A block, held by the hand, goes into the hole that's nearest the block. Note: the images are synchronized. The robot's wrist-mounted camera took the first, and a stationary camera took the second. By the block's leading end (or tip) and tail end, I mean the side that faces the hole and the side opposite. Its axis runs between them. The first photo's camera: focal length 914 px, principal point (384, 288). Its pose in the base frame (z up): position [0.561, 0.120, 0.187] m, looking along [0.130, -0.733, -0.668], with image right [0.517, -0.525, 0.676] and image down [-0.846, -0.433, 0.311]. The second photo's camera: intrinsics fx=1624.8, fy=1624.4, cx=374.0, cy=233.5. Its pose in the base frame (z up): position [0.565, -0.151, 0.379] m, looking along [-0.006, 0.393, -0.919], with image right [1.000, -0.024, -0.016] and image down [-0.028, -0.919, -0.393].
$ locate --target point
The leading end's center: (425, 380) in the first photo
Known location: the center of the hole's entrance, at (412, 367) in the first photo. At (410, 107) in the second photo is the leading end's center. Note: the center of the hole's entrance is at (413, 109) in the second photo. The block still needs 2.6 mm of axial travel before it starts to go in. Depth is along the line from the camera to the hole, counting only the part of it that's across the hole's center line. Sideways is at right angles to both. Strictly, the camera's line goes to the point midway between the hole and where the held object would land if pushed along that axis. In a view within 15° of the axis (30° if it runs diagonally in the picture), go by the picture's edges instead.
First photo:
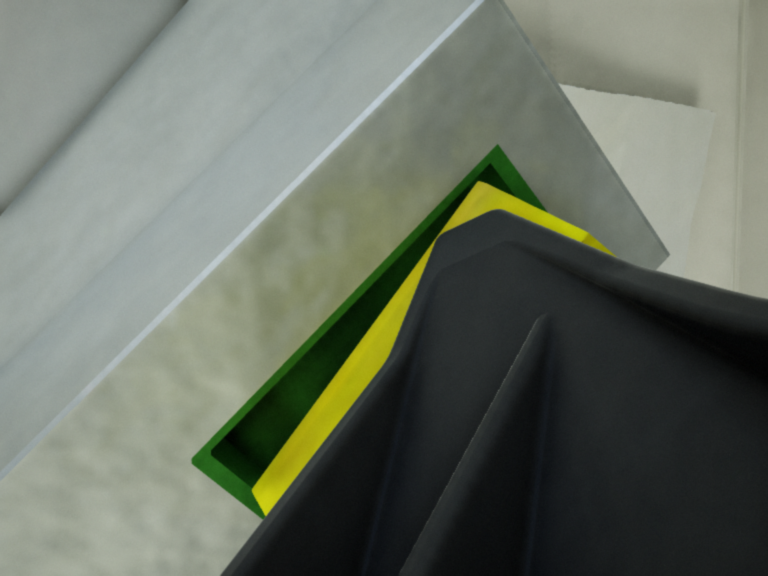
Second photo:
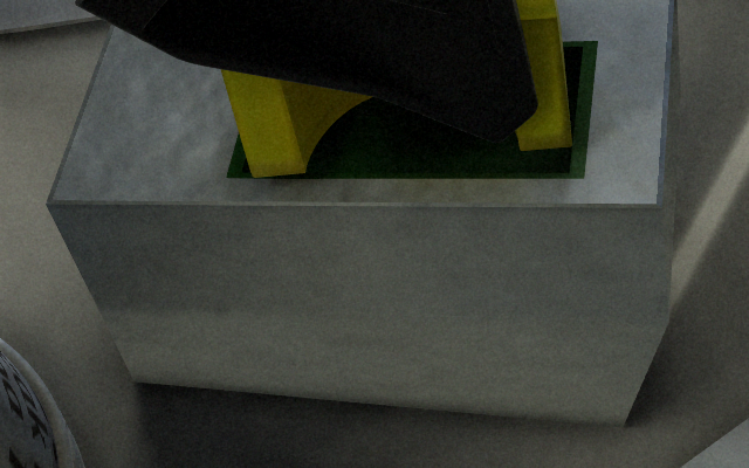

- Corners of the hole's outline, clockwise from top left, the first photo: (490, 162), (589, 295), (339, 558), (206, 451)
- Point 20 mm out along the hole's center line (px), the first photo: (470, 417)
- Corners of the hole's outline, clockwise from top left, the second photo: (274, 51), (583, 46), (569, 173), (241, 172)
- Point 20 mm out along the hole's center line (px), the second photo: (397, 36)
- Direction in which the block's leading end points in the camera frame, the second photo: [0.16, 0.65, 0.74]
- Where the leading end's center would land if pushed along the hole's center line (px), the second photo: (412, 116)
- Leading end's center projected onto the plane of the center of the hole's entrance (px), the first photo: (419, 374)
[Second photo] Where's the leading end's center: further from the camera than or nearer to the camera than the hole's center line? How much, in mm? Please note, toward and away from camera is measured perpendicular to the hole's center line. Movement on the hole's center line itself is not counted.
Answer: Nearer, 2.0 mm
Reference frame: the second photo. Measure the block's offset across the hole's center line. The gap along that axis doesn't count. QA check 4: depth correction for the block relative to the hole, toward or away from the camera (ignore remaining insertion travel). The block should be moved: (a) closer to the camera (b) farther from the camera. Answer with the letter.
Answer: b
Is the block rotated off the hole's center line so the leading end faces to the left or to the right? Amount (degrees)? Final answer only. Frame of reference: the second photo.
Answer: Left, 1.1 deg
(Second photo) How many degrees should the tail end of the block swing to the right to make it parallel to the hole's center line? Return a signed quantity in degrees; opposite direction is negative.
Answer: -1.1
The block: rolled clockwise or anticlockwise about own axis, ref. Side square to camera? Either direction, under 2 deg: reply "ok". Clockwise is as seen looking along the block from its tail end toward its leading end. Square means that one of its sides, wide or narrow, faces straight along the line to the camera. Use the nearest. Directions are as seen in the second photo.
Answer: Clockwise
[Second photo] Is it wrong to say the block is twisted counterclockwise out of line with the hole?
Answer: No
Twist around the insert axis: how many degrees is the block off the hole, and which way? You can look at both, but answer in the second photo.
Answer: 8.5°, counterclockwise
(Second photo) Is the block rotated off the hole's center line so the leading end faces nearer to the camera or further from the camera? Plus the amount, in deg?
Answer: Nearer, 1.0 deg
